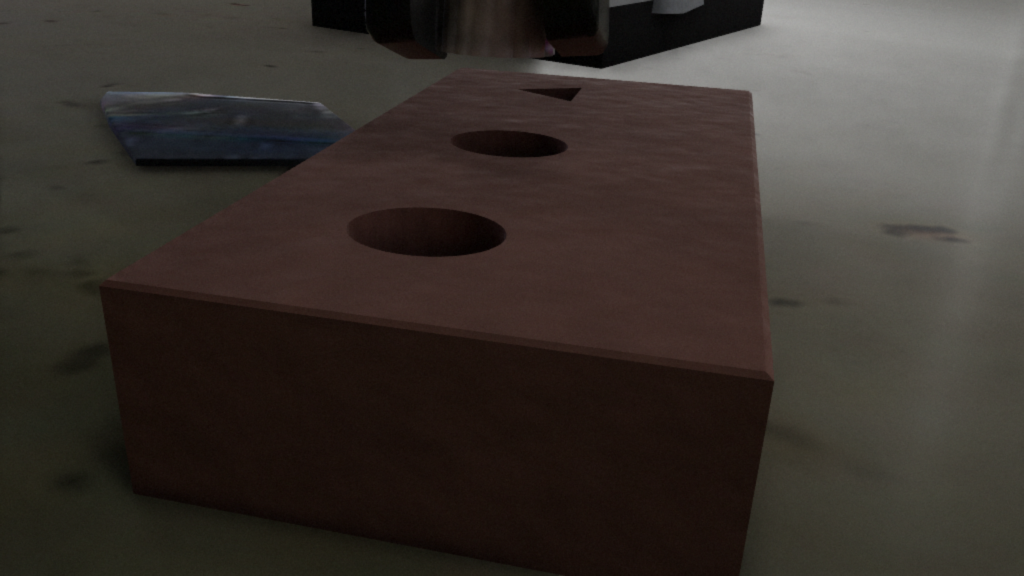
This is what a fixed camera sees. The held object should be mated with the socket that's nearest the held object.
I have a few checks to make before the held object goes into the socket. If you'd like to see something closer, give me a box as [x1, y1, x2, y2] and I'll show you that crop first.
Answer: [250, 0, 600, 350]
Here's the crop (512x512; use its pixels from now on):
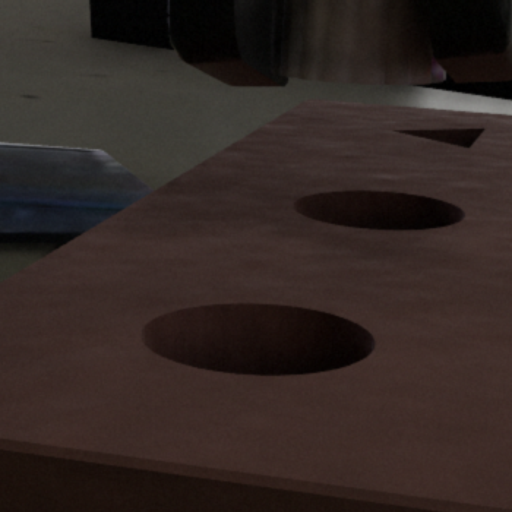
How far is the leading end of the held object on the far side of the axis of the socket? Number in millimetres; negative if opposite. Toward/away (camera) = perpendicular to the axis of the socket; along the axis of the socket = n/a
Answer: -10.3
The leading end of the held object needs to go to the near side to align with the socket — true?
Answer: No
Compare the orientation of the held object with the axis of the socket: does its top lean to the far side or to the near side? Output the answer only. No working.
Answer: Far side
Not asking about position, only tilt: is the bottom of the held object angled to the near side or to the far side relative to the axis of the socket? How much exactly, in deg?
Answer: Near side, 2°
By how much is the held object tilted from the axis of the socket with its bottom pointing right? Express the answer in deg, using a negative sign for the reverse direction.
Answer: 0
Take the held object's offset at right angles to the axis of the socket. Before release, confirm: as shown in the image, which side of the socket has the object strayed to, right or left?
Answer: Left
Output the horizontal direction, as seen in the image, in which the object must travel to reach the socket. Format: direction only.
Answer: right
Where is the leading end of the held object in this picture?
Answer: [356, 74]
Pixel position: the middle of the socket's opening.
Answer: [378, 209]
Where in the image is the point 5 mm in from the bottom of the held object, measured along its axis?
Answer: [358, 24]
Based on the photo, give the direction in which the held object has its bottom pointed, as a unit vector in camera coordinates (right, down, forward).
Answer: [-0.04, 0.93, 0.37]
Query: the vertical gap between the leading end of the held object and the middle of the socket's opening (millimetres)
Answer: 17.1 mm
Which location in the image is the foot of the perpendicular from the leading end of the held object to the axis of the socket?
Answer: [384, 60]
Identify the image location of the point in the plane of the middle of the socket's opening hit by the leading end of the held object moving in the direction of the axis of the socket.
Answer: [352, 232]
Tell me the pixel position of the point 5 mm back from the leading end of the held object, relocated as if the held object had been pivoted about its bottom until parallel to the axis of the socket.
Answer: [357, 25]
